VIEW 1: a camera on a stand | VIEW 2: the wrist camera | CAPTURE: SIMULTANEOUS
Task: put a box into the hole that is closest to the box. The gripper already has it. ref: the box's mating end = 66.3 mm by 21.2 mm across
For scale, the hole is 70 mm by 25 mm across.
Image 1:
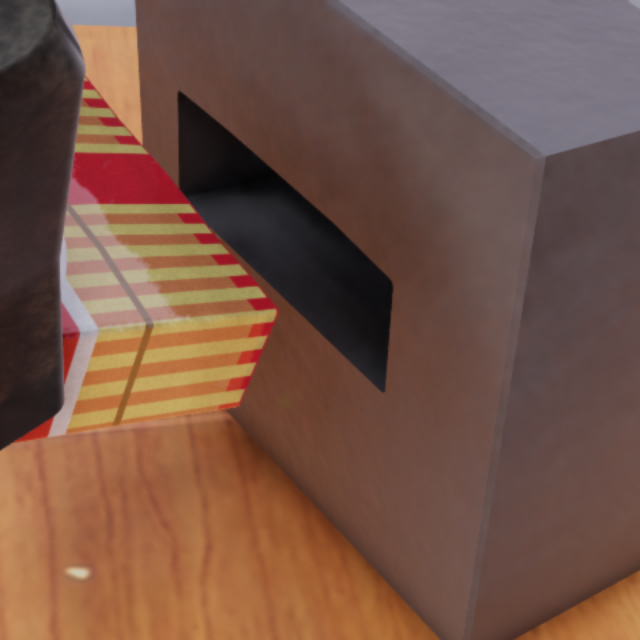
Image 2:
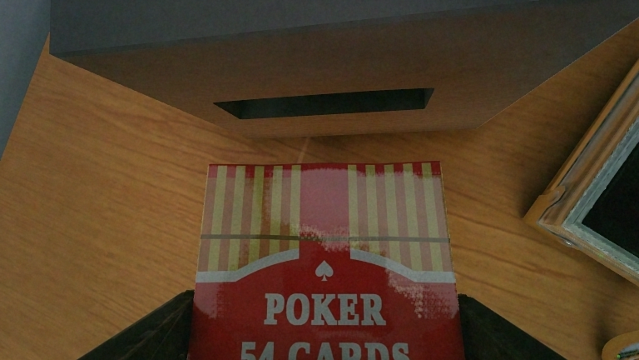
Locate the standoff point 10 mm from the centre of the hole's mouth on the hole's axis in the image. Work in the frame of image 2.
[322, 135]
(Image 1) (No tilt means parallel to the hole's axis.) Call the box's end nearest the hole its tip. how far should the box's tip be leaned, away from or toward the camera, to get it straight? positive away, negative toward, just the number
-11°
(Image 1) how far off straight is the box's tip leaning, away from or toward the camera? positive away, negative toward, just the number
+11°
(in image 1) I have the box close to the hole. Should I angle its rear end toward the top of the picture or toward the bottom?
Bottom
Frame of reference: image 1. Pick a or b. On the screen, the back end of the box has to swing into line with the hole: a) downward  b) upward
a
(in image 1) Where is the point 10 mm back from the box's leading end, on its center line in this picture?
[100, 230]
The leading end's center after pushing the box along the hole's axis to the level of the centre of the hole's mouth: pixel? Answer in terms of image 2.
[322, 97]
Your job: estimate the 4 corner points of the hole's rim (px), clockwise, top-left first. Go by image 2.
[208, 102], [436, 86], [424, 109], [241, 119]
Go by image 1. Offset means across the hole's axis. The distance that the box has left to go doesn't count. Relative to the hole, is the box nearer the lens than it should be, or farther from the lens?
Nearer
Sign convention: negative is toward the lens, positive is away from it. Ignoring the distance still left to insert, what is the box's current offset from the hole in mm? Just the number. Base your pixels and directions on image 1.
-7
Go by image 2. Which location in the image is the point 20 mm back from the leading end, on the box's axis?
[323, 238]
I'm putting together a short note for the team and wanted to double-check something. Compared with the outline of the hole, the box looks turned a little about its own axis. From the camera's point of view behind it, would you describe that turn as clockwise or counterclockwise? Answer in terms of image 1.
Clockwise
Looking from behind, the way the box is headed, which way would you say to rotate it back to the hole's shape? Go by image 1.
Counterclockwise.
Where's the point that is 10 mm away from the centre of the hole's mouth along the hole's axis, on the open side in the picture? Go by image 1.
[225, 247]
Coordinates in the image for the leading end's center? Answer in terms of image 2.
[323, 172]
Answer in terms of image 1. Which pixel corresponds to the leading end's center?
[157, 227]
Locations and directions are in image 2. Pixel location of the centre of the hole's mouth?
[322, 105]
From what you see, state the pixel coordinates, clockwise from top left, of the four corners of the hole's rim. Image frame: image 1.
[176, 83], [394, 277], [384, 394], [180, 198]
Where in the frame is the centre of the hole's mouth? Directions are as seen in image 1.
[276, 233]
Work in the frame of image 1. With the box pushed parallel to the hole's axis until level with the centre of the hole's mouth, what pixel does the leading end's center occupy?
[282, 195]
